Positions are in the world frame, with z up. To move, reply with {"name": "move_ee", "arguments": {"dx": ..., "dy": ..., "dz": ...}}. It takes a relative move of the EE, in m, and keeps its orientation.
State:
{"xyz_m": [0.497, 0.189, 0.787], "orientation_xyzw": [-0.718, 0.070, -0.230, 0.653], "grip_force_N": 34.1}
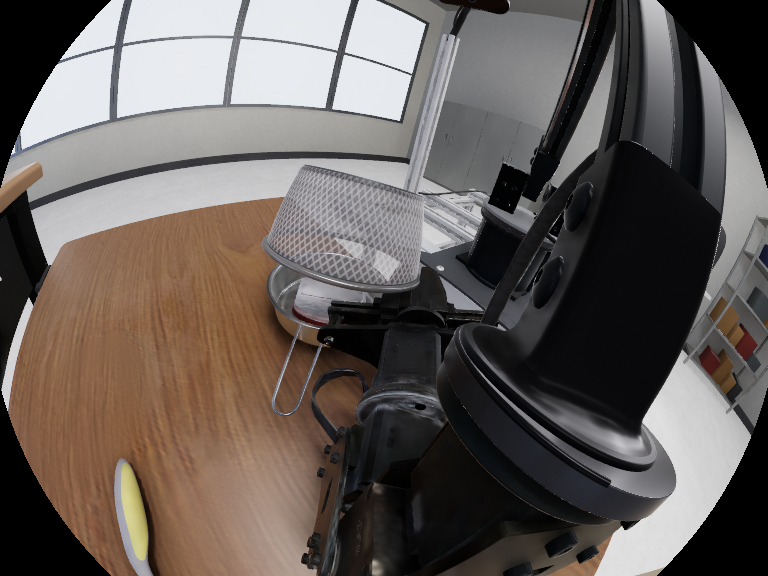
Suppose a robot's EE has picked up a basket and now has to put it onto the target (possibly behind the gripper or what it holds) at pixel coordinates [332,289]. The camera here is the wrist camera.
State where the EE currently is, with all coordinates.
[0.497, 0.189, 0.787]
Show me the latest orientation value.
[-0.718, 0.070, -0.230, 0.653]
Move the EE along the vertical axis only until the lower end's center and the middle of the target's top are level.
{"name": "move_ee", "arguments": {"dx": 0.000, "dy": 0.000, "dz": -0.032}}
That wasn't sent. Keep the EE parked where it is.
{"name": "move_ee", "arguments": {"dx": 0.000, "dy": 0.000, "dz": 0.000}}
